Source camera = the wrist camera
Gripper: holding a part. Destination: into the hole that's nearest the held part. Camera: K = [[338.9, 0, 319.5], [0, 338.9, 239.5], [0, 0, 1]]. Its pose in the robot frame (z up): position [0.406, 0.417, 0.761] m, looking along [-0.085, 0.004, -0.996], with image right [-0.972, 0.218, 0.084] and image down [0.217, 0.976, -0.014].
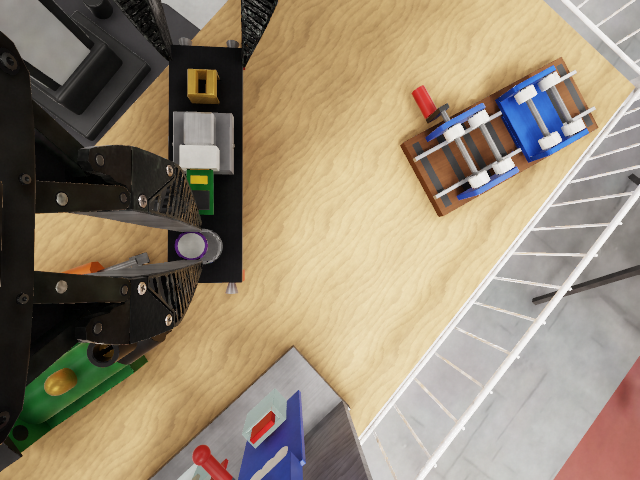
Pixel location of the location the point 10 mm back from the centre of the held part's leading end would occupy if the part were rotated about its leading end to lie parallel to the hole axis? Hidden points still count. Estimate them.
[187, 245]
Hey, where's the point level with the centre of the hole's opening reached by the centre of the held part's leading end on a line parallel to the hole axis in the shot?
[197, 245]
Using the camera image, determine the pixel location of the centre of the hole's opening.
[202, 246]
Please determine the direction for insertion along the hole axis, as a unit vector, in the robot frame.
[0.00, 0.00, -1.00]
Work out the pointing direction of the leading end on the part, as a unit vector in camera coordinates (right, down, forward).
[-0.30, 0.03, 0.95]
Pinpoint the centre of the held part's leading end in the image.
[192, 245]
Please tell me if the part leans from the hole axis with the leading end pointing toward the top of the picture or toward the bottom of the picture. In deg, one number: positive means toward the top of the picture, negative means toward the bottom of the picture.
-0.8
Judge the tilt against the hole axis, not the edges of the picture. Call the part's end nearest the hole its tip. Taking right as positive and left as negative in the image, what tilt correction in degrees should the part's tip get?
12.6°
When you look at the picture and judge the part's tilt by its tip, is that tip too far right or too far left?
The tip is too far left.
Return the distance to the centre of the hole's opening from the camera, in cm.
23.0 cm
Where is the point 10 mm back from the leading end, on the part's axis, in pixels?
[191, 245]
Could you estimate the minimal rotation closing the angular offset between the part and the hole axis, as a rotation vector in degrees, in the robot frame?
[2, 12, 0]
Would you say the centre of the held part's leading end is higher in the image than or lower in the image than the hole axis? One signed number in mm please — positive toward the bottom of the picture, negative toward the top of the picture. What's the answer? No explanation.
-0.5
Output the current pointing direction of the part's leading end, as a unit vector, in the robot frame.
[0.22, -0.03, -0.98]
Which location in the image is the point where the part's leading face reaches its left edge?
[176, 245]
